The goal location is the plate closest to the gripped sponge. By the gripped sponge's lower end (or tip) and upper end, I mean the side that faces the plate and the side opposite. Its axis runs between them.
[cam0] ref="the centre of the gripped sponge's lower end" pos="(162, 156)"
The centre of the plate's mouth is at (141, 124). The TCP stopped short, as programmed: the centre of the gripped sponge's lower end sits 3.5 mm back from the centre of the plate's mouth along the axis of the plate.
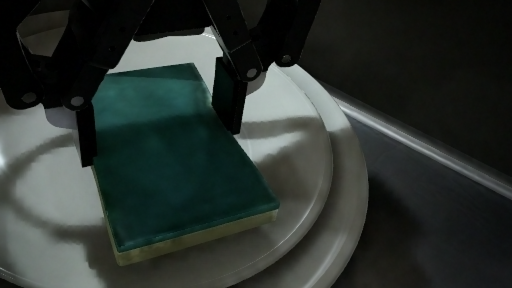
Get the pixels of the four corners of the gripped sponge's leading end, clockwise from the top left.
(62, 100), (192, 78), (277, 220), (118, 268)
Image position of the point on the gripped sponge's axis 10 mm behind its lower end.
(162, 141)
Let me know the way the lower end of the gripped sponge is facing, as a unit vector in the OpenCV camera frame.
[-0.14, 0.72, 0.68]
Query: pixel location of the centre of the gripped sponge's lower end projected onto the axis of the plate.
(141, 120)
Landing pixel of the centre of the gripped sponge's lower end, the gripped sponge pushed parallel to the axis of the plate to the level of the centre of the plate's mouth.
(161, 160)
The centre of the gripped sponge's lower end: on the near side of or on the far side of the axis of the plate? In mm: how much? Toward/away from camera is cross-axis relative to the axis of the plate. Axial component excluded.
26.9 mm to the near side
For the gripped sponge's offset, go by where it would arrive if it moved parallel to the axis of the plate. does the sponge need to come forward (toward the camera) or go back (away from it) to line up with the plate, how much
back, 26.9 mm
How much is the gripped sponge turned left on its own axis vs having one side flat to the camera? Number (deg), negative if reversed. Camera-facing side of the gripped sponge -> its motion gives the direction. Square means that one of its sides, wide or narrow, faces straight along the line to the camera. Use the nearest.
-19
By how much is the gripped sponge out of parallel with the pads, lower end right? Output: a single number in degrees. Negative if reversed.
1
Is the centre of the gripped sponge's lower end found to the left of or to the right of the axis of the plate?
Right
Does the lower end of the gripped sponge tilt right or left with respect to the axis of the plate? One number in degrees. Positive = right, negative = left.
2
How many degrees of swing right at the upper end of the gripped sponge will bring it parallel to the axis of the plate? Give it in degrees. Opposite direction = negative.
2
